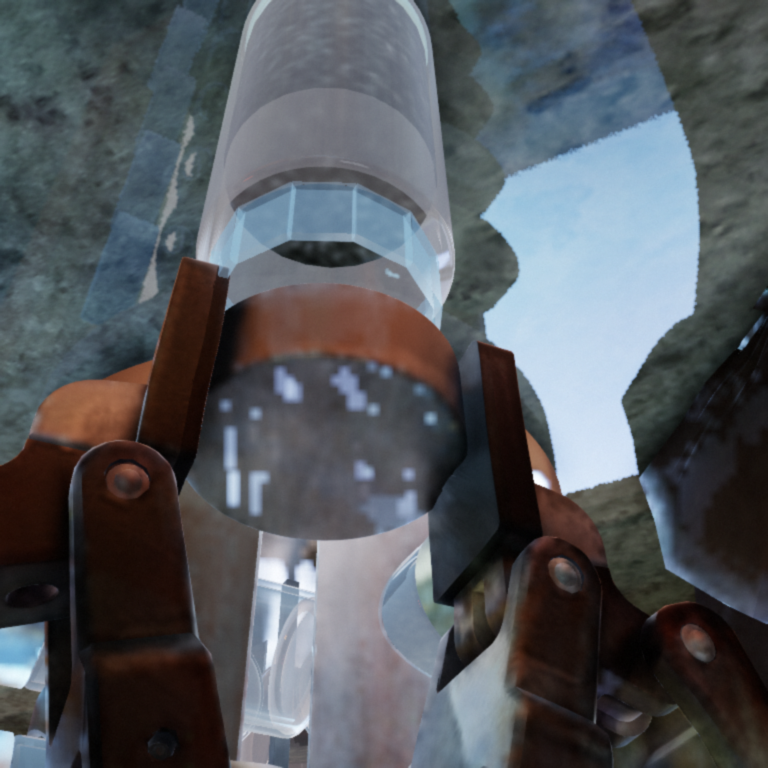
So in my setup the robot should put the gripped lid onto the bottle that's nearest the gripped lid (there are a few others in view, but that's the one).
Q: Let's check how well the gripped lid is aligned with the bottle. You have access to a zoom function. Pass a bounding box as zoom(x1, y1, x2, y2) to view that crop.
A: zoom(120, 100, 560, 540)
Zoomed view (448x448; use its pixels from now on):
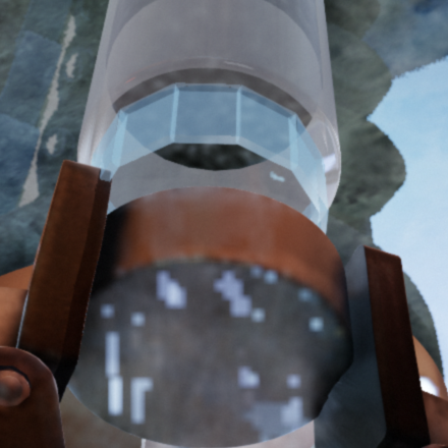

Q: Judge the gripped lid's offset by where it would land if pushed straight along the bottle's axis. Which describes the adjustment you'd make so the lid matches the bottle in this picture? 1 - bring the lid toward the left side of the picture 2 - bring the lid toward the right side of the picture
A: 1

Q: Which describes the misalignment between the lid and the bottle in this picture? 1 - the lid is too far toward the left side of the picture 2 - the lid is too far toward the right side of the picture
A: 2

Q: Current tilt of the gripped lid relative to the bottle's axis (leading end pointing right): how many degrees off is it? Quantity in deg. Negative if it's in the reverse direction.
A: 0

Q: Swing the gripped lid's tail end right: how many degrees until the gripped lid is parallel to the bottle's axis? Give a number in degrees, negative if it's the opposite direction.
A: 0

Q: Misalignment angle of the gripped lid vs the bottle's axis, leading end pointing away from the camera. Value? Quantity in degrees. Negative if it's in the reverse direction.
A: 1

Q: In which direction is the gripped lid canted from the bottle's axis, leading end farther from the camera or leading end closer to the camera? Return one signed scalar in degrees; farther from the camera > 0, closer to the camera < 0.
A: 1

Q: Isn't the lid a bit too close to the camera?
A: No

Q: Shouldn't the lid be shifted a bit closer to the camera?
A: Yes
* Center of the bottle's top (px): (206,232)
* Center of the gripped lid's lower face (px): (209,290)
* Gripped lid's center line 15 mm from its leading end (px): (206,364)
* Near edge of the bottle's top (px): (211,133)
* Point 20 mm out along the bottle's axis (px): (201,333)
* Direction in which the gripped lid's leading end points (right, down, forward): [-0.02, -0.72, 0.70]
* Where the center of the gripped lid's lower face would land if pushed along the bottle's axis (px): (209,277)
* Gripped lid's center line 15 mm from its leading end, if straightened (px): (205,365)
